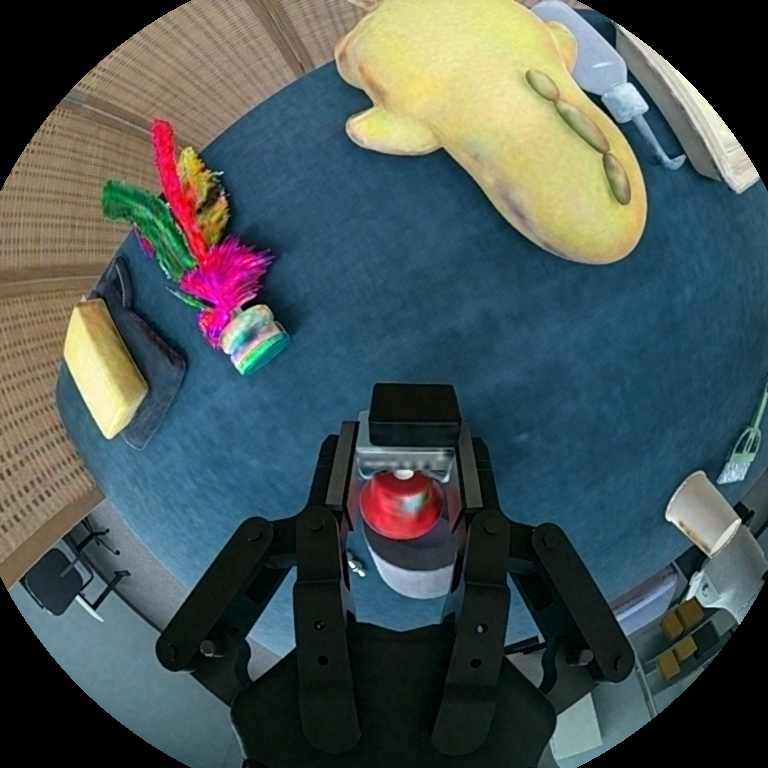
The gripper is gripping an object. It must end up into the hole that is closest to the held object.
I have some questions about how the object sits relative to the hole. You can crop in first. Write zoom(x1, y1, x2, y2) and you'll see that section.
zoom(300, 390, 550, 640)
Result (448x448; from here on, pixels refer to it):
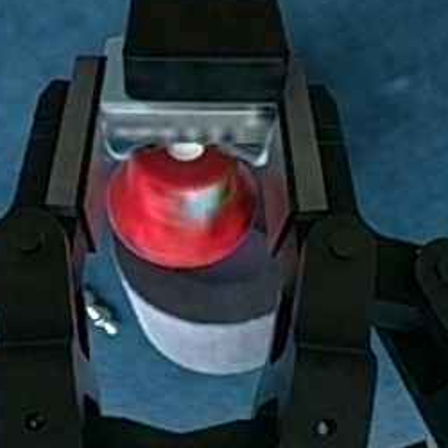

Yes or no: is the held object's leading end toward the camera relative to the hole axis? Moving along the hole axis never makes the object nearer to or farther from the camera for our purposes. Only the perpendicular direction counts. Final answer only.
Yes

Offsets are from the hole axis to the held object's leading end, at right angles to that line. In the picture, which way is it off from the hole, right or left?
left

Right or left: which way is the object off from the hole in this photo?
It's off to the left.

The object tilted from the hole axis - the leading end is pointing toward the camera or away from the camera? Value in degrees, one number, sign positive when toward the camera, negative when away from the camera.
-1
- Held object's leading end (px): (181, 206)
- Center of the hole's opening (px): (220, 225)
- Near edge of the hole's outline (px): (229, 284)
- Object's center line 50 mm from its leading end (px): (188, 72)
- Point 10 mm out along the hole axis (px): (219, 208)
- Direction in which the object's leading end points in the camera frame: [0.01, 0.83, 0.55]
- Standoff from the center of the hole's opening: 20 mm
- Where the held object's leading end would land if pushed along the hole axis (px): (187, 240)
